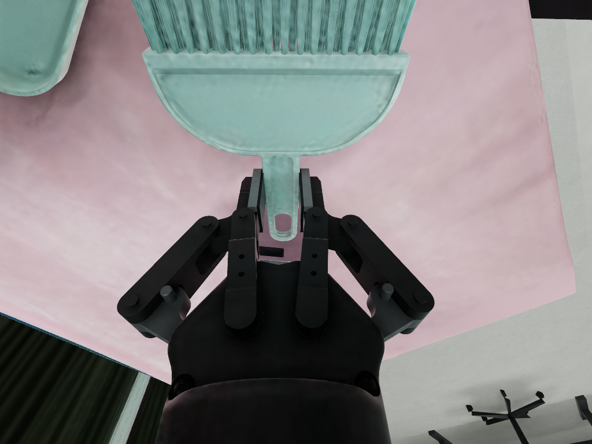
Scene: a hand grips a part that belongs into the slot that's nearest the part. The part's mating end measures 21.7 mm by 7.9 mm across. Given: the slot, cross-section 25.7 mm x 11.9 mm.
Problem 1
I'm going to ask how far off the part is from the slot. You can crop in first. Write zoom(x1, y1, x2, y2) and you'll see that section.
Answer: zoom(200, 140, 360, 300)
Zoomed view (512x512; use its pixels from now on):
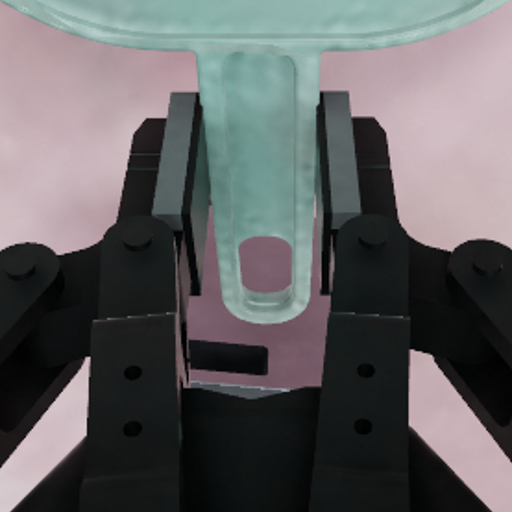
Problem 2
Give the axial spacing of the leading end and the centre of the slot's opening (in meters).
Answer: 0.0271
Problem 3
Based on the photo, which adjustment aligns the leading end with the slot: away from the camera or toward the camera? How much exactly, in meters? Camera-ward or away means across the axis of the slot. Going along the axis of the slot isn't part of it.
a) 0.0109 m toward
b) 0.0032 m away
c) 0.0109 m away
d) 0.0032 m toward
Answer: c
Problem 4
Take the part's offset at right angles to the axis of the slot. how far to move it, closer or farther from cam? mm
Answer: farther, 10.9 mm
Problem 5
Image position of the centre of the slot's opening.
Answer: (222, 356)
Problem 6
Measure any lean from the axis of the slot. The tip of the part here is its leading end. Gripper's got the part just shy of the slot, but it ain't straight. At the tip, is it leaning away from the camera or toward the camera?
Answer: Away
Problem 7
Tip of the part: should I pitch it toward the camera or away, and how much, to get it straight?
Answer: Toward, 9°
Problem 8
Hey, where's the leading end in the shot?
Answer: (267, 314)
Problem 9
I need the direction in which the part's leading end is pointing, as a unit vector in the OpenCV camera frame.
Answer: [-0.01, 0.69, 0.72]
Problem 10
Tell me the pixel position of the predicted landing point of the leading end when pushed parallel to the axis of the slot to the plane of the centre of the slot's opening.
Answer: (254, 389)
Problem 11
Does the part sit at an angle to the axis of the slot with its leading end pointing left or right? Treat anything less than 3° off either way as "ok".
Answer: Right
